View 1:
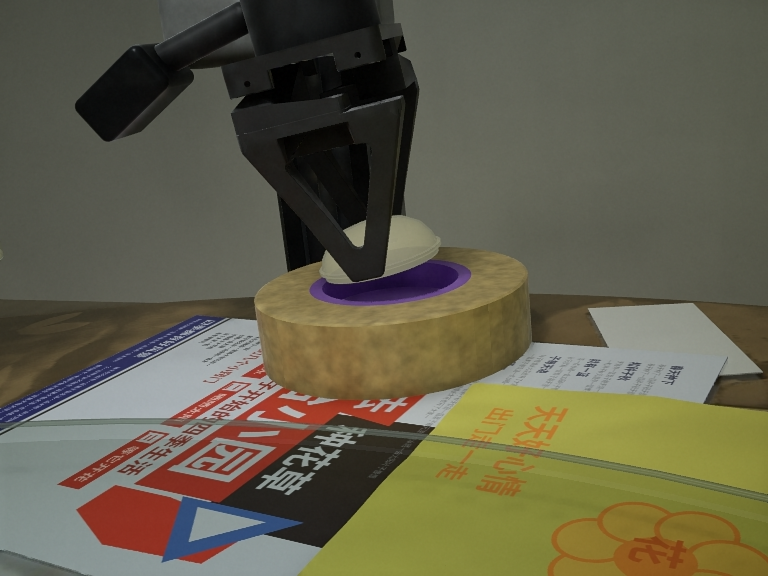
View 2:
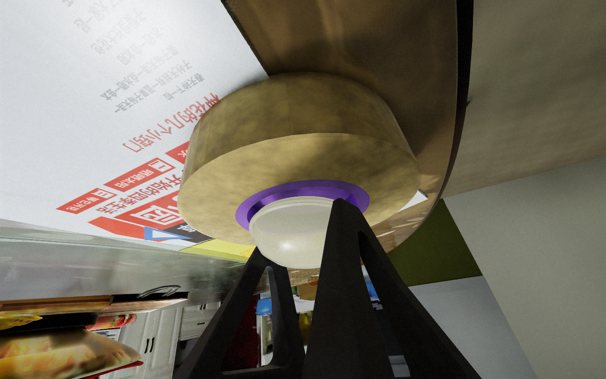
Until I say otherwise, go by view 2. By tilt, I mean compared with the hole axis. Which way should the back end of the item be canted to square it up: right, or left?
It should be canted right.

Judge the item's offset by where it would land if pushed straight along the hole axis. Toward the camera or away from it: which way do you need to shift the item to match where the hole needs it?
Away

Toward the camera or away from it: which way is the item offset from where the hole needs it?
Toward

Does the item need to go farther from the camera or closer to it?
Farther from the camera, by 5 mm.

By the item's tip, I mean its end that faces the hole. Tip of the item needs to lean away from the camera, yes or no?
No
